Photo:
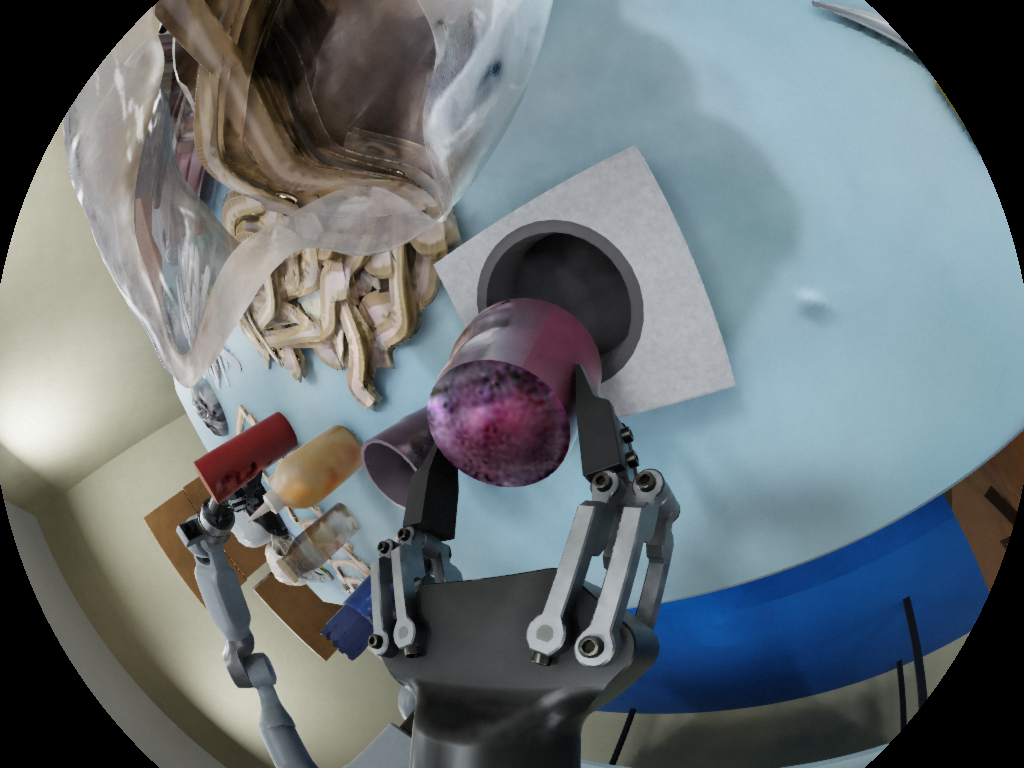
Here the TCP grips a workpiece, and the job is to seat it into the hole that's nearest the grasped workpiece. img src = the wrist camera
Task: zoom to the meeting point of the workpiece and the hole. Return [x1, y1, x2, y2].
[340, 220, 740, 620]
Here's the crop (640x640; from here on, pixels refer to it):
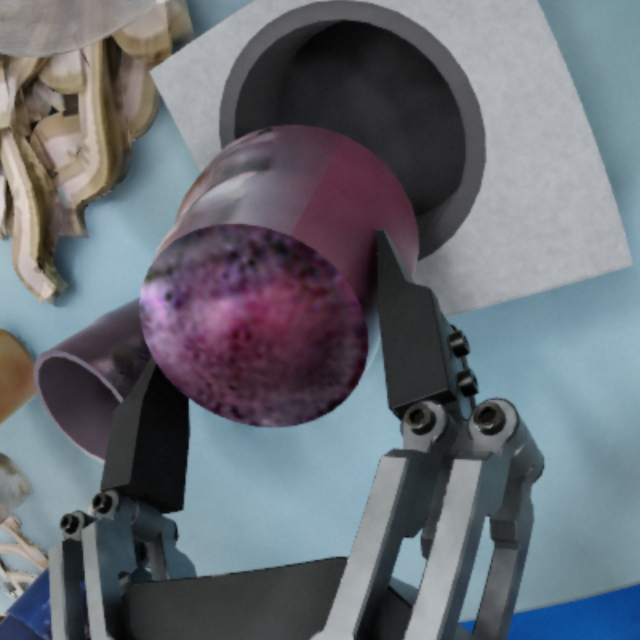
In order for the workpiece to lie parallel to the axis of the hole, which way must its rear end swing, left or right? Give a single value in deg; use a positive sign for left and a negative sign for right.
12
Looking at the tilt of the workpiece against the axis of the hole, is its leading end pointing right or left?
left
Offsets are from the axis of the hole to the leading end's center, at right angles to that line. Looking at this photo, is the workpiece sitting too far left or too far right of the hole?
It's sitting too far left.
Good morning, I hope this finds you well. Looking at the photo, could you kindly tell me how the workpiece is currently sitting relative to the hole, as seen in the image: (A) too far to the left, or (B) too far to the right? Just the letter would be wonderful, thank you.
A
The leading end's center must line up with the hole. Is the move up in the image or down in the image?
up
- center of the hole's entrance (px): (342, 143)
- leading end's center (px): (298, 242)
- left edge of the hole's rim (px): (234, 130)
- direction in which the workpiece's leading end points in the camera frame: [0.25, -0.42, 0.87]
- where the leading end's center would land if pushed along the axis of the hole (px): (316, 226)
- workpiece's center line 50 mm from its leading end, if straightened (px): (225, 311)
